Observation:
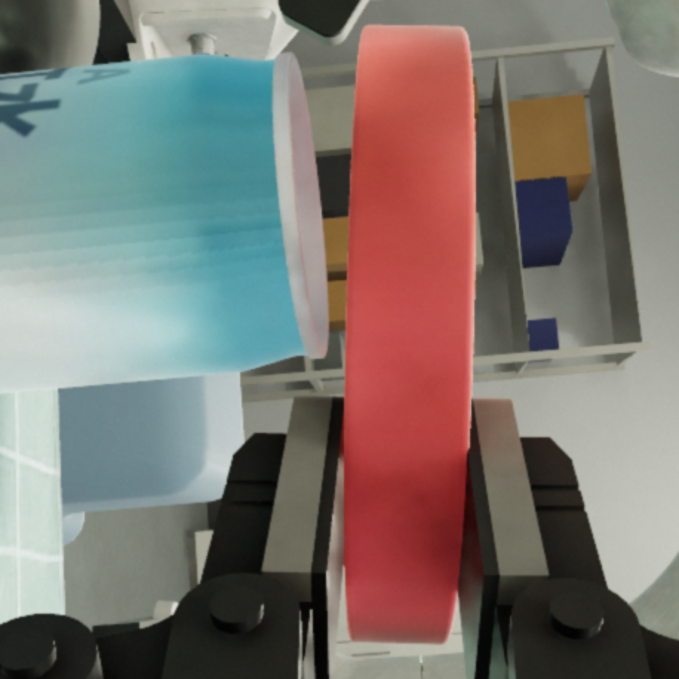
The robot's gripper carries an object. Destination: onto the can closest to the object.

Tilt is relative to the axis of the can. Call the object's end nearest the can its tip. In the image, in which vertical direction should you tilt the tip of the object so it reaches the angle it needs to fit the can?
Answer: Down
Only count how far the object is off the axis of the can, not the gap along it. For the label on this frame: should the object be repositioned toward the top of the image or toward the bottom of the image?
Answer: Top
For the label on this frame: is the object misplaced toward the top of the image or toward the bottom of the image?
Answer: Bottom
